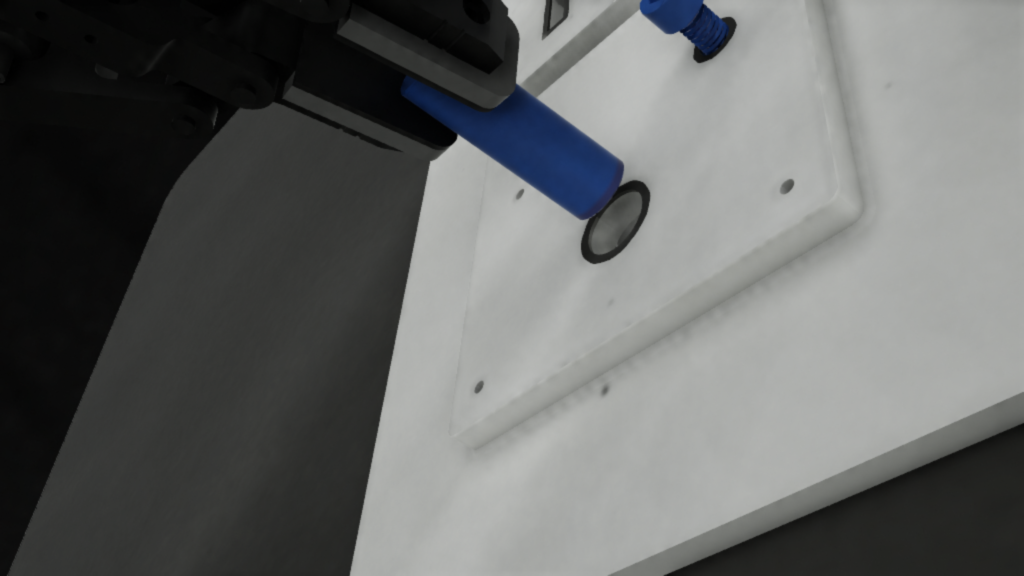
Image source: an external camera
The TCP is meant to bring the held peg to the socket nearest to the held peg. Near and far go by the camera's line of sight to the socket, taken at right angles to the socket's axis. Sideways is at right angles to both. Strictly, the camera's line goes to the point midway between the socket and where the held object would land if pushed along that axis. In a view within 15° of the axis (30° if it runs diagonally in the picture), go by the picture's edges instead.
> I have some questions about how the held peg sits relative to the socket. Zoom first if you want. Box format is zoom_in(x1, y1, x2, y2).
zoom_in(490, 60, 730, 300)
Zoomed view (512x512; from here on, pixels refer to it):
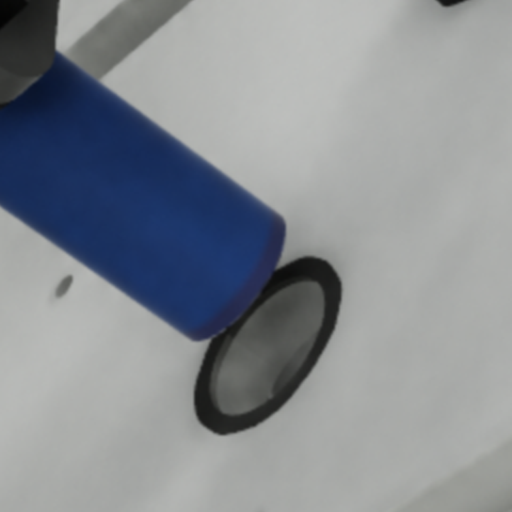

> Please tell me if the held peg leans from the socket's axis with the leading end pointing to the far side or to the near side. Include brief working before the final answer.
If it were straight, the held peg would be seen about 62° from end-on
It's seen about 69° from end-on
Its tail end leans 69 - 62 = 7° to the far side, so its leading end points to the near side
Final answer: near side

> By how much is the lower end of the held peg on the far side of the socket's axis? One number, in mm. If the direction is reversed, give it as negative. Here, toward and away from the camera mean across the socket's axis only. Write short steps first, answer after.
Leading end at x=238, y=279, socket at x=266, y=345
Gap along the axis ≈ 6.4 mm
Pushed straight in, it lands at x=281, y=311
Its miss has a component of 8.1 px to the far side
Scale that way ≈ 4.55 px/mm
Offset = 8.1 / 4.55 = 1.8 mm
Final answer: 1.8
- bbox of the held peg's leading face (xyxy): [188, 215, 289, 344]
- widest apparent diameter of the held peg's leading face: 154 px
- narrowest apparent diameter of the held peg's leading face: 54 px
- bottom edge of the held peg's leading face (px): x=192, y=342
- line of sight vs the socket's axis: 61°
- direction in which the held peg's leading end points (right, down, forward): [0.78, 0.52, 0.34]
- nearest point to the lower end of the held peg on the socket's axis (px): x=222, y=313
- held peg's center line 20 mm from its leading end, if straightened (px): x=97, y=176
